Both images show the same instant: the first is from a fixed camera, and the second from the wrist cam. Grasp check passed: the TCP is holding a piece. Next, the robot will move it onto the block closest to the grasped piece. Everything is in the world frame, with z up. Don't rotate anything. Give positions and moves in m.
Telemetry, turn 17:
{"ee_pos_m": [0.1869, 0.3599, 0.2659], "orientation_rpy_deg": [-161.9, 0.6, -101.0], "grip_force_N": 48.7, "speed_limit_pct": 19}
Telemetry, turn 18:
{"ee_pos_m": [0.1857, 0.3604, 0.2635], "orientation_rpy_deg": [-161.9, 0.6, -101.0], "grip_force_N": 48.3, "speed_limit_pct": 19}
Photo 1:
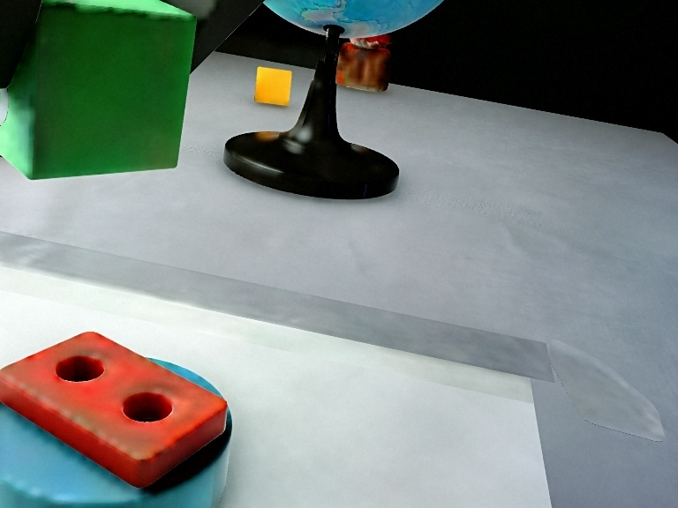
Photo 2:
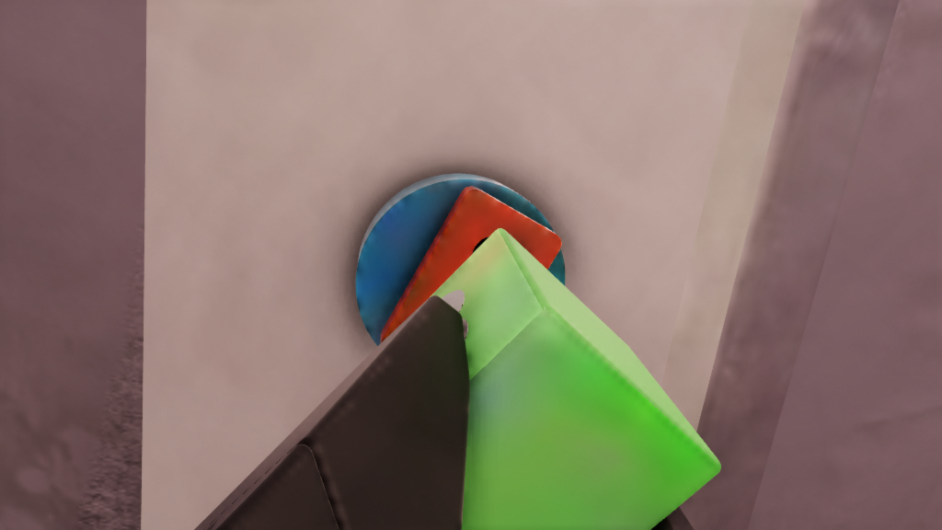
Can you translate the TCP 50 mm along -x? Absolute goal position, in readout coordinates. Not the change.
[0.1357, 0.3604, 0.2635]
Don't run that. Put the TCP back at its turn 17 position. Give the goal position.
[0.1869, 0.3599, 0.2659]
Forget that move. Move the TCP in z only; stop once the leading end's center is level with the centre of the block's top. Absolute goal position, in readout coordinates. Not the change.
[0.1857, 0.3604, 0.2120]
